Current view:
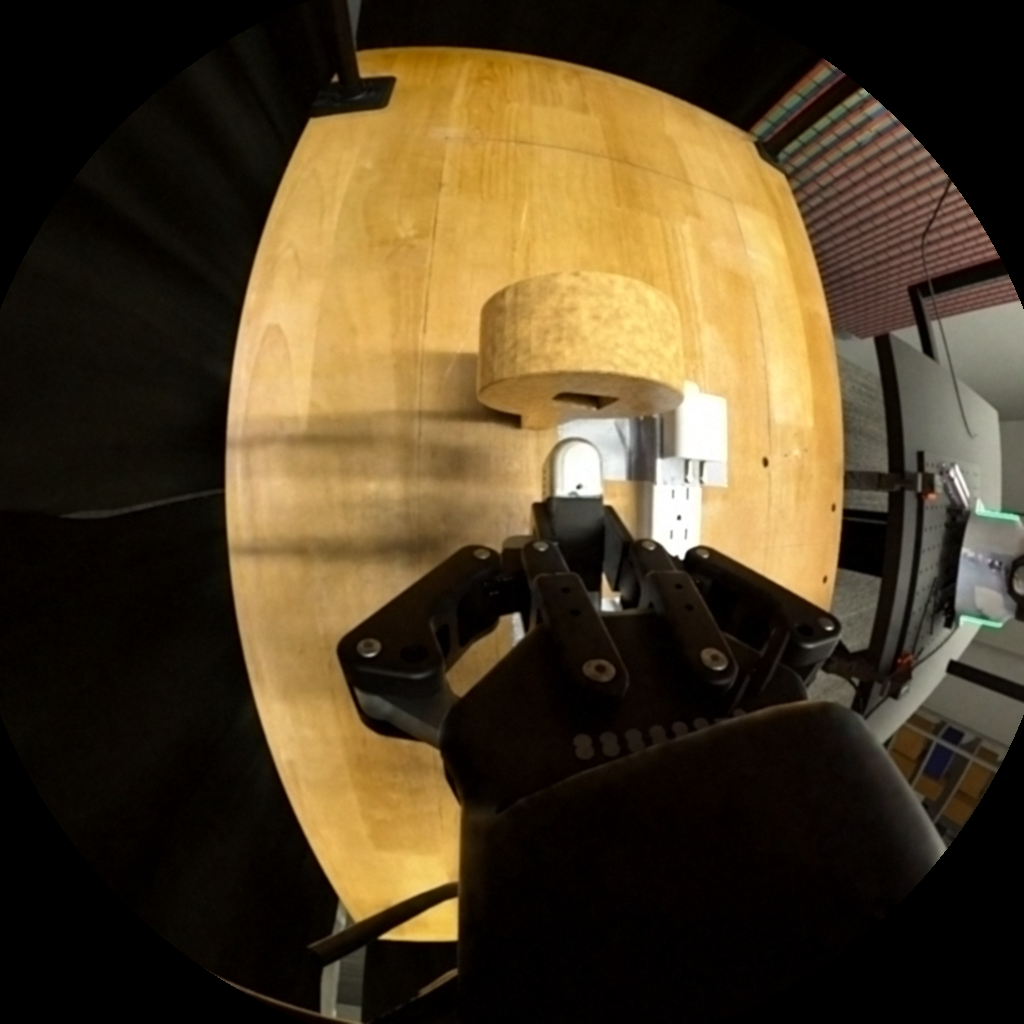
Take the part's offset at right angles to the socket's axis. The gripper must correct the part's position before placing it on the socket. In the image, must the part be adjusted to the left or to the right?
To the right

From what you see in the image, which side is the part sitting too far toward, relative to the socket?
The left

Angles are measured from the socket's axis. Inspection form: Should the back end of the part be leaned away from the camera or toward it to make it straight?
The back end should be leaned 9° away from the camera.

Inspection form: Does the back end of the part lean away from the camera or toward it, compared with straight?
The back end leans 9° toward the camera.
